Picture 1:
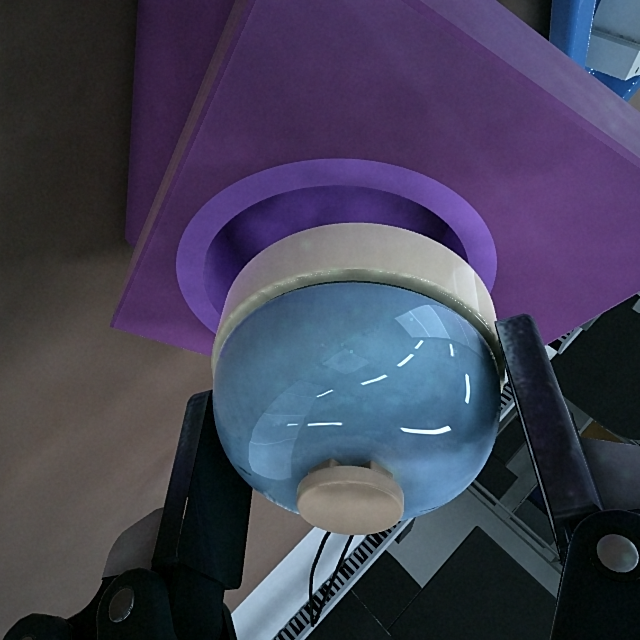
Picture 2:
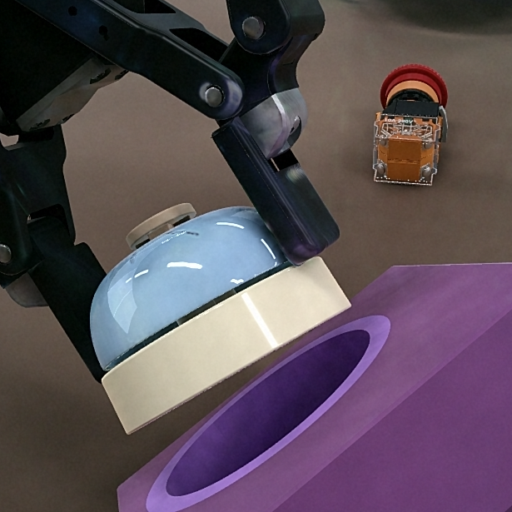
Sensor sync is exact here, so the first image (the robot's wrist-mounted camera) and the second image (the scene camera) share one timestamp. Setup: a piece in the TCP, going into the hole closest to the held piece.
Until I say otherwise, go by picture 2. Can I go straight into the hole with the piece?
No. Tilt the piece's tail end 8° to the left and 10° toward the viewer, pivoting on its leading end. Shift the piece 0.8 mm to the left and 5.8 mm away from the viewer. Then slide it straight in.
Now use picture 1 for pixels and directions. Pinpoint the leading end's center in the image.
(356, 339)
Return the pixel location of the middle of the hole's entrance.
(335, 290)
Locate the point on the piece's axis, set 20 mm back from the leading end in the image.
(353, 402)
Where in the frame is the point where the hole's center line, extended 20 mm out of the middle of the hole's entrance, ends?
(335, 355)
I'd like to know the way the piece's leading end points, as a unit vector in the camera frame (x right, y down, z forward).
[0.08, -0.66, 0.75]
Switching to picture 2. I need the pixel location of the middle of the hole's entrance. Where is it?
(267, 408)
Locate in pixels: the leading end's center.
(241, 369)
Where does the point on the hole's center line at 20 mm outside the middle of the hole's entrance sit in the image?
(222, 350)
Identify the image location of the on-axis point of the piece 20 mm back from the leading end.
(204, 303)
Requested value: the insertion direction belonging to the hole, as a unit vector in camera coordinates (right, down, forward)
[0.59, 0.80, 0.11]
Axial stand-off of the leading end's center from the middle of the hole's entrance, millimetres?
13.7 mm
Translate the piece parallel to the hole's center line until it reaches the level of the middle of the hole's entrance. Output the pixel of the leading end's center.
(272, 410)
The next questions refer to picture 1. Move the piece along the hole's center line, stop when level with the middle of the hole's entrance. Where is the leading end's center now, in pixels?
(354, 296)
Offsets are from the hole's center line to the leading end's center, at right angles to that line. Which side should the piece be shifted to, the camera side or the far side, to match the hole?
The camera side, 2.8 mm.
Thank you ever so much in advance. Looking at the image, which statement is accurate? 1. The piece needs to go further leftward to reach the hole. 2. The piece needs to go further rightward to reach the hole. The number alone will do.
1
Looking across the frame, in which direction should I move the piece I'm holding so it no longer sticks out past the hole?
To the left.
